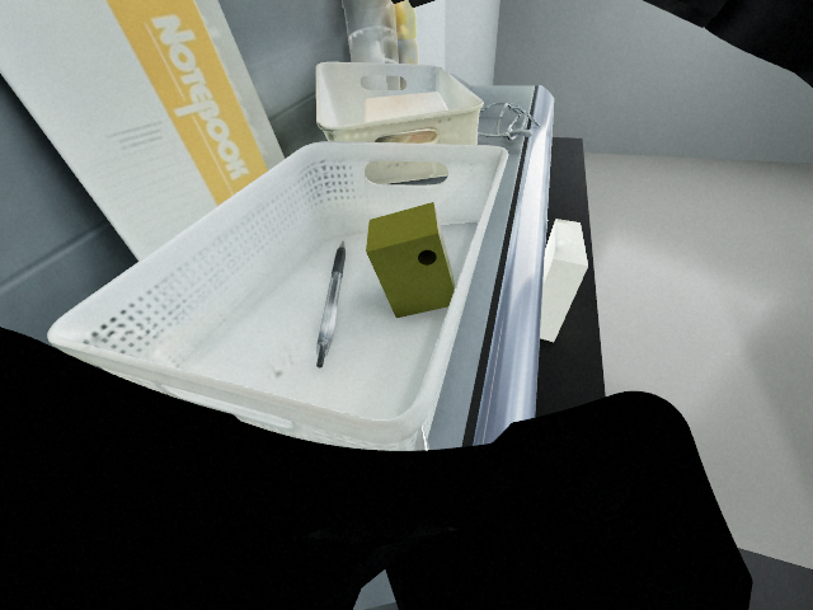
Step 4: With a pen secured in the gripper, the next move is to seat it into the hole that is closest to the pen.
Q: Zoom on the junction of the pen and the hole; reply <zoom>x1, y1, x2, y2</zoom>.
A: <zoom>210, 230, 570, 590</zoom>
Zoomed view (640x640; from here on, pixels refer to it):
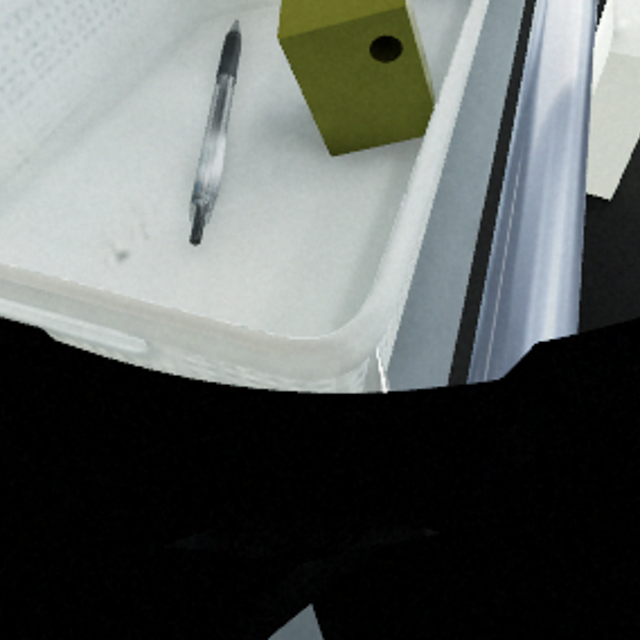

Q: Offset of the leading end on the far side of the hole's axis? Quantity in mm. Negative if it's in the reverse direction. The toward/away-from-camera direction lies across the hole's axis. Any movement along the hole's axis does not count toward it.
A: -7

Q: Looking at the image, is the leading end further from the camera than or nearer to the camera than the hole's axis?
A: Nearer

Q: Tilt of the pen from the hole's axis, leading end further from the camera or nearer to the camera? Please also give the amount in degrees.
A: Can't tell exactly from this view: somewhere between 20 degrees nearer and 10 degrees further. A closer look or another angle would help.

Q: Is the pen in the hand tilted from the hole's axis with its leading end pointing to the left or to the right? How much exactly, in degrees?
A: Unclear from this view: probably between 23 degrees left and 7 degrees right. I'd look again from closer, or from another side.

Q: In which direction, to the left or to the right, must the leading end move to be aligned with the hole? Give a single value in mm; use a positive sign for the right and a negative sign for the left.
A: 9

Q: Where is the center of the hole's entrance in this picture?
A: [386, 49]

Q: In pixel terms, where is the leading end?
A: [374, 350]

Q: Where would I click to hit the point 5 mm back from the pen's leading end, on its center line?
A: [375, 373]

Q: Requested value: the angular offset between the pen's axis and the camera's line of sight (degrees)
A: 63 degrees

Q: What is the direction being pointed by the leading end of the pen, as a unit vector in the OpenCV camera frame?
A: [-0.02, -0.69, 0.72]

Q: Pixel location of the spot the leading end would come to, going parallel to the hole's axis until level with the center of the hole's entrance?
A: [359, 35]

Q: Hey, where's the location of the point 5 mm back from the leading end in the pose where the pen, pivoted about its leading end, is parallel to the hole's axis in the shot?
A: [375, 373]

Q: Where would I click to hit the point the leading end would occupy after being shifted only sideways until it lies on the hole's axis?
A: [417, 363]
